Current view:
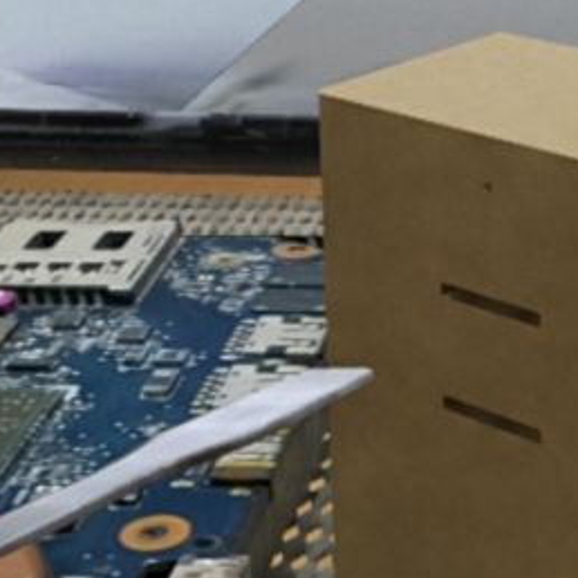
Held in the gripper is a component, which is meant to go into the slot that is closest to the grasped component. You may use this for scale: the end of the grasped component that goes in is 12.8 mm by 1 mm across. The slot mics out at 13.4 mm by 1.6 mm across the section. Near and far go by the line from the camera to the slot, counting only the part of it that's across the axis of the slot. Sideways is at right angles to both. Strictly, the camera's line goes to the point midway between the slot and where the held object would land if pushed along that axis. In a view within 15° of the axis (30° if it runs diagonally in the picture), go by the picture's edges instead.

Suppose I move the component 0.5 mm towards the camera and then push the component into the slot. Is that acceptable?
No. Turn the component 18° clockwise, as seen from its back end. Then make that move, and push it straight in.
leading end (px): [347, 370]
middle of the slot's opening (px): [489, 304]
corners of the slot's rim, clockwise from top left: [440, 281], [541, 313], [541, 328], [440, 296]
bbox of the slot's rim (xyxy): [440, 281, 541, 328]
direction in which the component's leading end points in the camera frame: [0.61, -0.17, 0.78]
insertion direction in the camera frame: [0.61, -0.18, 0.77]
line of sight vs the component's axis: 50°
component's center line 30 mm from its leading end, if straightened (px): [88, 496]
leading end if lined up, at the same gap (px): [352, 371]
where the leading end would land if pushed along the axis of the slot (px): [485, 304]
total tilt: 0°
